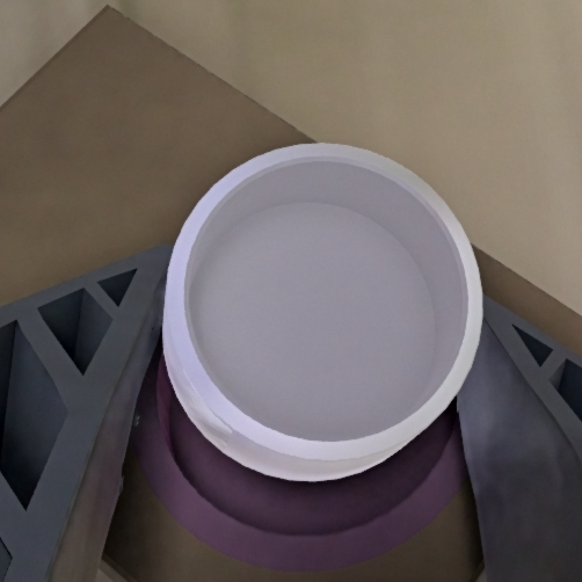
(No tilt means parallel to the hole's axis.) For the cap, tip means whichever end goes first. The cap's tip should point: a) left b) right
b

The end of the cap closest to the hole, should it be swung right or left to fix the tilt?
It should be swung right.

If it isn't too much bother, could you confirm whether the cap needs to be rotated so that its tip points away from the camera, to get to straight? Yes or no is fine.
No

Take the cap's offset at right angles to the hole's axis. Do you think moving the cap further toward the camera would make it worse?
No

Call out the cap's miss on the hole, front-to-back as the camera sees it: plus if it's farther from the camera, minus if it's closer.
+2.2 mm

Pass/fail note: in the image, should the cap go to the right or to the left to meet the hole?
To the left

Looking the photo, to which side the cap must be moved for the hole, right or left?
Left

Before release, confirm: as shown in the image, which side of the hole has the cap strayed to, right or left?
Right
